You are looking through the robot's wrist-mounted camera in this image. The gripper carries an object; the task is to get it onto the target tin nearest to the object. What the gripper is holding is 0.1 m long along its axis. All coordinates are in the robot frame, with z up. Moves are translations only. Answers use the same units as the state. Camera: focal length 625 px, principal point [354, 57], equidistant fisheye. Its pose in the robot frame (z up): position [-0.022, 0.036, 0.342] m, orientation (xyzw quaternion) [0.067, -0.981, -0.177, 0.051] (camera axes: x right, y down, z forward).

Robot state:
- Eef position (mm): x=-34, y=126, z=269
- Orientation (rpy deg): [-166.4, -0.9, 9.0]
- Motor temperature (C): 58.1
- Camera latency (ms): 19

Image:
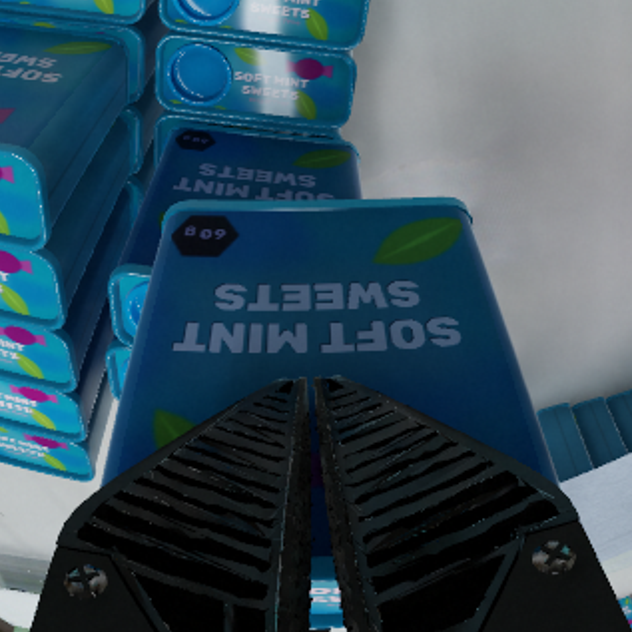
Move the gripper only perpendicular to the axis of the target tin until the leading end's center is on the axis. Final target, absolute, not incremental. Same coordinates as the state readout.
x=-9, y=121, z=269
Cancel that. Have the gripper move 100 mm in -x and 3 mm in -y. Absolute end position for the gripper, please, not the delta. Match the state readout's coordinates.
x=-134, y=123, z=269
